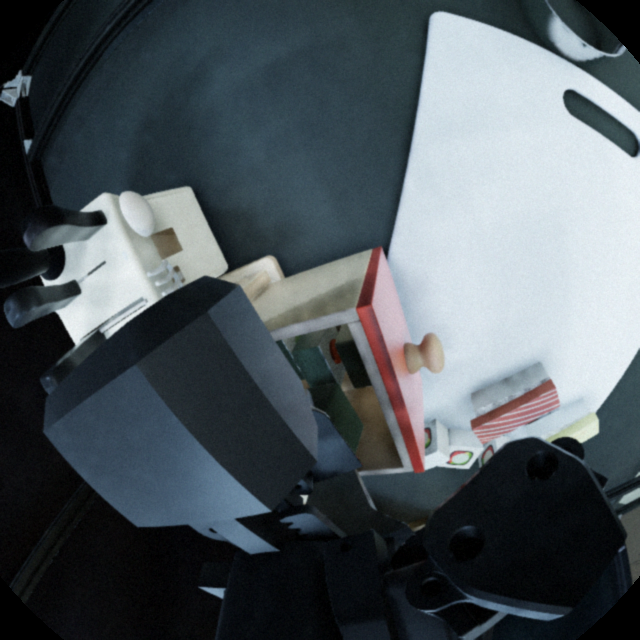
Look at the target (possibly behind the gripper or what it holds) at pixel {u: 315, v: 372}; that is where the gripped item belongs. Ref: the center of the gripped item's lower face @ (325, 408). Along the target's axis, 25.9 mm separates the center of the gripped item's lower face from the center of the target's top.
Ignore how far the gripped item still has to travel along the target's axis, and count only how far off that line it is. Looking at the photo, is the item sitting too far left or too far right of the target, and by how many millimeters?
Too far right, 13.8 mm
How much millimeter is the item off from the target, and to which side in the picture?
13.8 mm to the right
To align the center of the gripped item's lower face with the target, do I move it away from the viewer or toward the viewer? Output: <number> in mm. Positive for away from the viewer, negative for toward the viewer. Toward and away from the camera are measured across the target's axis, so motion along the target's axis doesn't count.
-1.7
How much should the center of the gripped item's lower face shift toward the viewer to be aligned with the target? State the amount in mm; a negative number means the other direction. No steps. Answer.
+1.7
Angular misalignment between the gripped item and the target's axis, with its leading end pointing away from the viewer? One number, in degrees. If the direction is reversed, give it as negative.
-2
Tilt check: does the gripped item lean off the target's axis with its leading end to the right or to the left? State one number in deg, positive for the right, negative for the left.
+5
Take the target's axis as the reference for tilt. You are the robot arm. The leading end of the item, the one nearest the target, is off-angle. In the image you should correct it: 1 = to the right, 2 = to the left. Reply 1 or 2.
2
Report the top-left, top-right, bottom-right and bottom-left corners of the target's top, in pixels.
(289, 353), (319, 346), (340, 389), (313, 394)
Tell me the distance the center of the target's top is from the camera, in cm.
18.7 cm
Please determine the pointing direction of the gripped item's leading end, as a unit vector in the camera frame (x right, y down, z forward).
[0.33, -0.48, 0.81]
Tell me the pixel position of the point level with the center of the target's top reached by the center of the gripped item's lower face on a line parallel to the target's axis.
(334, 381)
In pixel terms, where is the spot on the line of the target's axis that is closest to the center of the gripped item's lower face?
(304, 399)
